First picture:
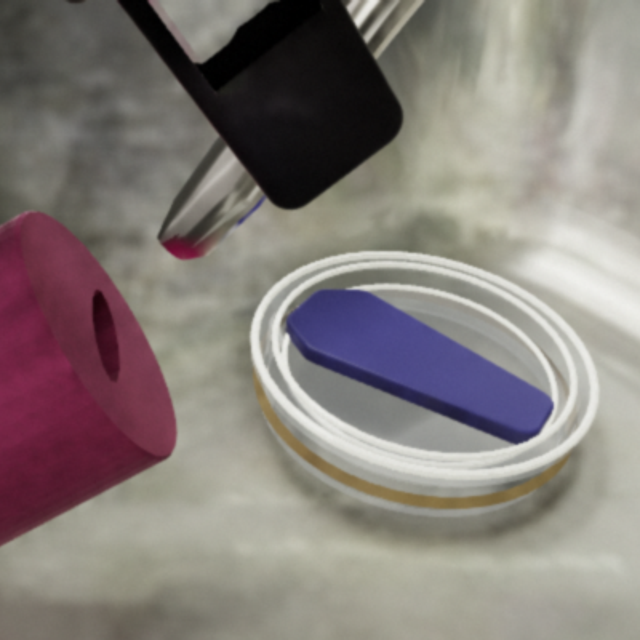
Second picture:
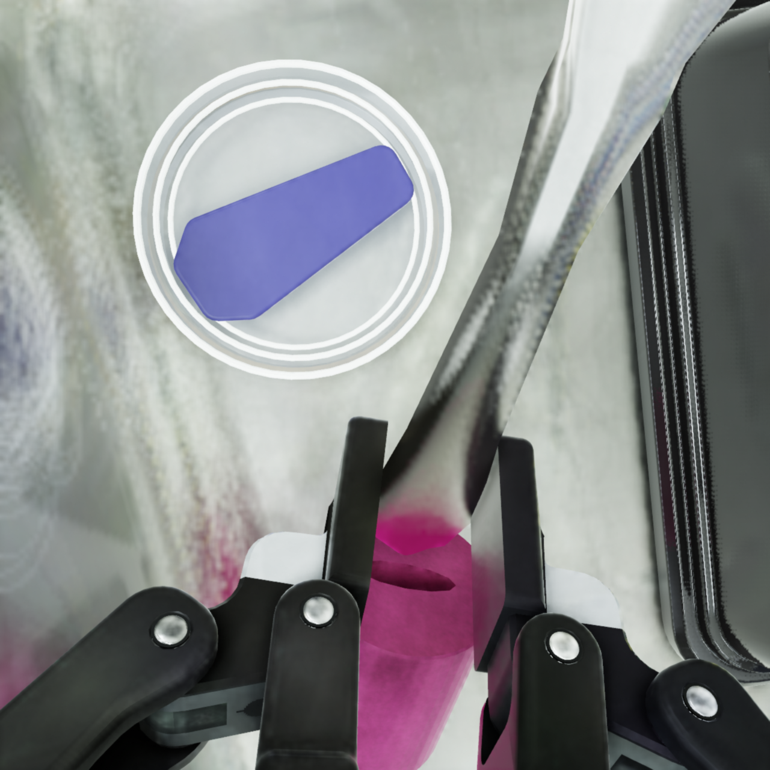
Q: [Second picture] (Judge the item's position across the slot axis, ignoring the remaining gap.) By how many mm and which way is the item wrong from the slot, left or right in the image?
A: 2.4 mm left
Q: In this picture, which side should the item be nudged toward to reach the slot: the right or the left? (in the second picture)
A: It should be nudged toward the right.
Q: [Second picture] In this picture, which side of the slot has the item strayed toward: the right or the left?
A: It has strayed toward the left.
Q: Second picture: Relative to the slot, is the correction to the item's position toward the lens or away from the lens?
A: Away from the lens
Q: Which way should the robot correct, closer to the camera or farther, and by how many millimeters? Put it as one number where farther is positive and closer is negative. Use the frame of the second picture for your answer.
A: +6.4 mm
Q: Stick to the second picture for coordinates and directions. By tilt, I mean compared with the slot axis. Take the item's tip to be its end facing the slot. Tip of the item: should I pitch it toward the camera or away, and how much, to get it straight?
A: Toward, 21°
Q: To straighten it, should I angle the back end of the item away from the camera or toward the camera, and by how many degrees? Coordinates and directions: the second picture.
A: Away from the camera, 21 degrees
